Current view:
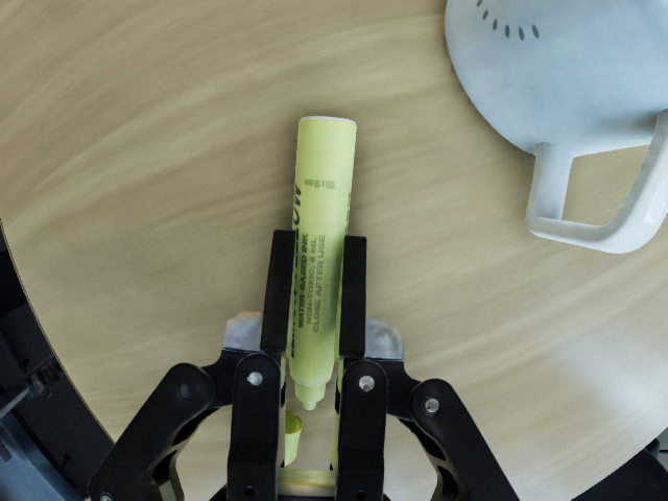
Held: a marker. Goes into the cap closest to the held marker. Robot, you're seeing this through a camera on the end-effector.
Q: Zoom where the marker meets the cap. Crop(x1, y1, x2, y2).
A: crop(240, 350, 370, 480)
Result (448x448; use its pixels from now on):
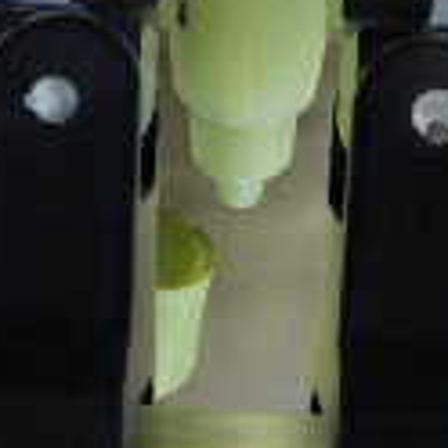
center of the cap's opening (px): [155, 245]
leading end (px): [238, 205]
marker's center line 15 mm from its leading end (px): [243, 112]
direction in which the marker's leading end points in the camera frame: [-0.08, 0.97, 0.25]
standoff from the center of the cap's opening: 11.2 mm
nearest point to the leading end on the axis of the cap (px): [172, 184]
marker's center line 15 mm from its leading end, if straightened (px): [267, 114]
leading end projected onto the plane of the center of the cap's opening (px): [218, 266]
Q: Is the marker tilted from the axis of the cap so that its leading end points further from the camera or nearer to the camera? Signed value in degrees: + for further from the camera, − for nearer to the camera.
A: 2.7
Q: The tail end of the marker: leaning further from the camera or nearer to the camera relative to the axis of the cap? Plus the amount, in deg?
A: 2.7° nearer
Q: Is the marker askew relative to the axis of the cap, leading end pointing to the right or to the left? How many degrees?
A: 10.5° right
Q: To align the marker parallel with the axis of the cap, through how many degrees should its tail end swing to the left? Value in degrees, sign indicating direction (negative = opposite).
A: -10.5
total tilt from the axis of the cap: 10.9°
